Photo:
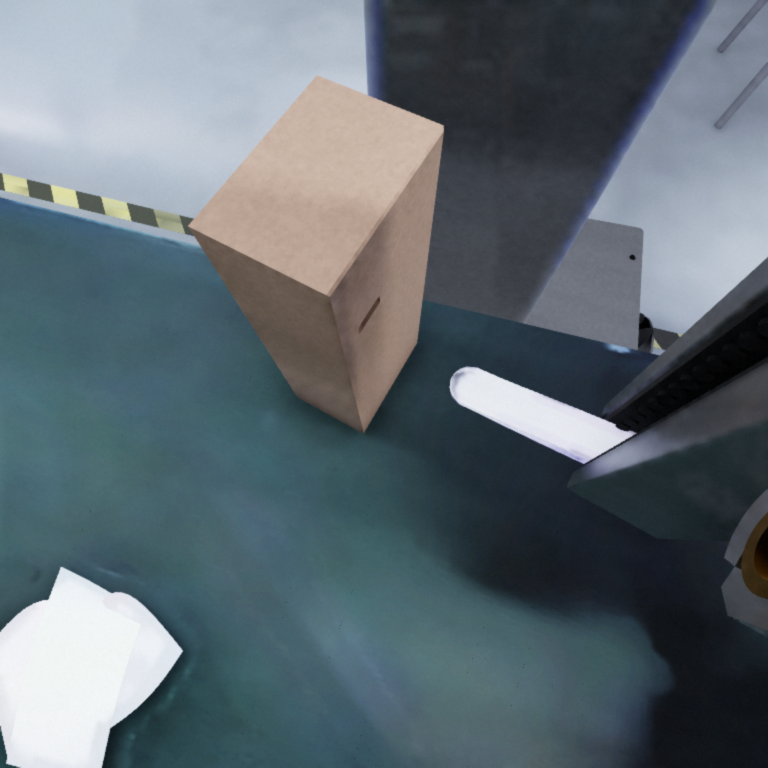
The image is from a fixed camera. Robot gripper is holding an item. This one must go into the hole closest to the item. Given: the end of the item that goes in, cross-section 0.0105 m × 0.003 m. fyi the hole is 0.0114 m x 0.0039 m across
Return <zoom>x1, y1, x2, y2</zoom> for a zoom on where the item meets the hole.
<zoom>260, 130, 600, 470</zoom>
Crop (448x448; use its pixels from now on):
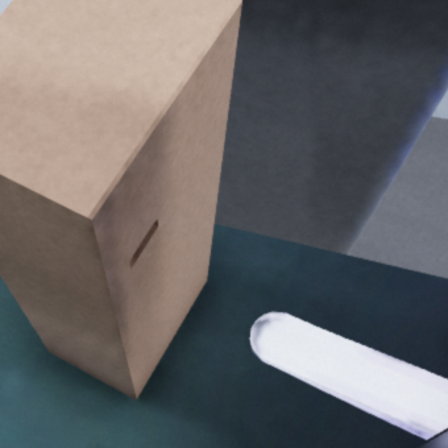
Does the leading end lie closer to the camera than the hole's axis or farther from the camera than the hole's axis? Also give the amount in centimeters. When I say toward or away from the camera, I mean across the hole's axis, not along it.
0.05 cm farther
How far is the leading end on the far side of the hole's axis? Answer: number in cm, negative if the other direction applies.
0.05
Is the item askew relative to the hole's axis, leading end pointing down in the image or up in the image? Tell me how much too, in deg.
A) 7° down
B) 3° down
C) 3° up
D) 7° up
B
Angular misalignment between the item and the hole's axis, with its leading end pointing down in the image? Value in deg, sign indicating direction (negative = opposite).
3
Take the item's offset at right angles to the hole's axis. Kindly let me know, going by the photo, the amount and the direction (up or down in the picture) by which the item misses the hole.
Down, 5.2 mm
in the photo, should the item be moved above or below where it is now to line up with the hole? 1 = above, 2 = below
1
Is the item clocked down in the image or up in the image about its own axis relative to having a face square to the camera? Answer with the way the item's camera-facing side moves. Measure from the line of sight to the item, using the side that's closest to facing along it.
up
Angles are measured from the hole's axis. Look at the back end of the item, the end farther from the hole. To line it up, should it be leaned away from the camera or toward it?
Away
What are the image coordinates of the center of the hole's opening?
(144,243)
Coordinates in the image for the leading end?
(253,327)
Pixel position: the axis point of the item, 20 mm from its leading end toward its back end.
(350,370)
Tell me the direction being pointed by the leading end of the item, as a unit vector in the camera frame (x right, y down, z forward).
[-0.85, -0.41, 0.33]
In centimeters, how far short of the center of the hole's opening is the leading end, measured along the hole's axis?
2.75 cm
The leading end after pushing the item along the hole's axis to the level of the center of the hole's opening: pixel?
(133,266)
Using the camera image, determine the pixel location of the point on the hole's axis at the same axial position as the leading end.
(265,303)
